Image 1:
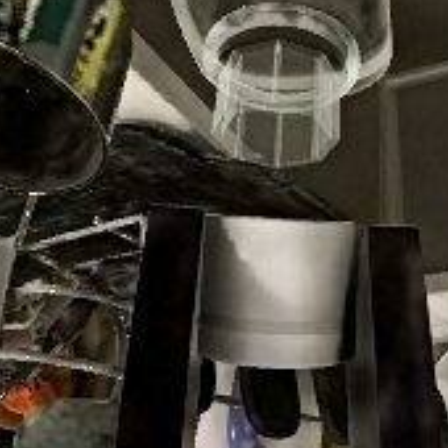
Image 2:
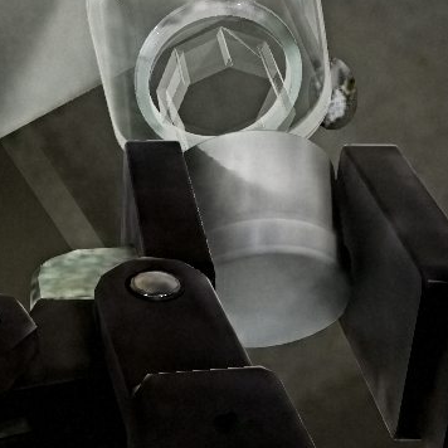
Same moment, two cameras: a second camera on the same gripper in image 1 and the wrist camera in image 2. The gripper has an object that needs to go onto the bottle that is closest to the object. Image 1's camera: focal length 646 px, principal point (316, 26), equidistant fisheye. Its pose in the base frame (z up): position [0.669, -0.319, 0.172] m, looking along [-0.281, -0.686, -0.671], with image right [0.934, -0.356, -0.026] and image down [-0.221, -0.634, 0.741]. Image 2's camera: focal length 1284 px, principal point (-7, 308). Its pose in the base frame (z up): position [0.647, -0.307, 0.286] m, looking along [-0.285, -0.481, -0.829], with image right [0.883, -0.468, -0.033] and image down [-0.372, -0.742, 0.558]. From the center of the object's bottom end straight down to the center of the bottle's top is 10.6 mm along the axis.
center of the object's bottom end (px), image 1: (278, 219)
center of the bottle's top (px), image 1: (275, 137)
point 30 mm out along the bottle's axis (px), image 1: (260, 346)
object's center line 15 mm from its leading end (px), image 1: (273, 325)
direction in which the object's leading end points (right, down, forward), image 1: [0.05, -0.95, 0.31]
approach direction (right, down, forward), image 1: [0.03, -0.74, 0.67]
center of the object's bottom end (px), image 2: (245, 184)
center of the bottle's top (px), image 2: (228, 118)
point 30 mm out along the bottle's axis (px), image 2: (258, 228)
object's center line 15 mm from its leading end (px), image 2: (257, 278)
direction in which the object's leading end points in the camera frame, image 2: [0.00, -0.85, 0.53]
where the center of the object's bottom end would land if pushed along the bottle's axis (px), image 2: (235, 148)
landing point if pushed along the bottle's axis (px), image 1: (282, 155)
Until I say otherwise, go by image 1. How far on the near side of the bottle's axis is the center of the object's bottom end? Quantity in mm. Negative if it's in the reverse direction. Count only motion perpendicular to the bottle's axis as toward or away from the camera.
-5
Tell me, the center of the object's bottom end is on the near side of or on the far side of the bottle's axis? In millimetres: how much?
far side, 5 mm
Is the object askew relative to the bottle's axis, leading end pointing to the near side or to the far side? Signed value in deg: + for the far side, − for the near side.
-24
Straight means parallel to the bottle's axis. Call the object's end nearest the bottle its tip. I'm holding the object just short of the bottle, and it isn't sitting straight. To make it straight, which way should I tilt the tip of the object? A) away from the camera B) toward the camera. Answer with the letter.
A
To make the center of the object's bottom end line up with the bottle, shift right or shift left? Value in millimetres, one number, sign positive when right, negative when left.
-1
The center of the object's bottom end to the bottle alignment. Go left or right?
left
